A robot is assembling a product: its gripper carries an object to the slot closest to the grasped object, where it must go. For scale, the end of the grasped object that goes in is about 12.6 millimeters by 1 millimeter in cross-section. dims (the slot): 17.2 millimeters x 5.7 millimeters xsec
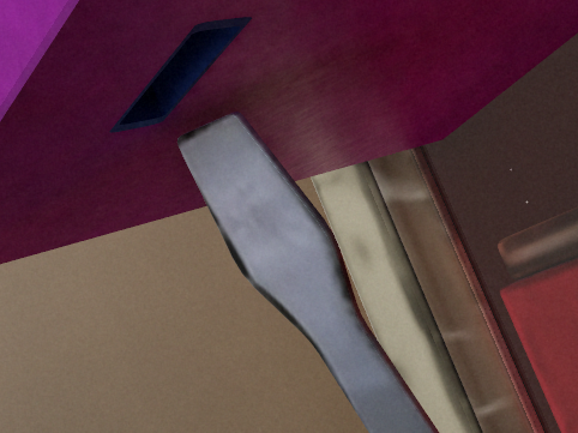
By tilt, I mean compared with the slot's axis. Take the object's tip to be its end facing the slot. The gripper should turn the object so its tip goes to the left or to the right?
So the tip goes to the right.
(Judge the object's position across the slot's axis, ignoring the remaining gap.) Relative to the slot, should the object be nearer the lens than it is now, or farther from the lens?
Nearer
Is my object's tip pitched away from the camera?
No.
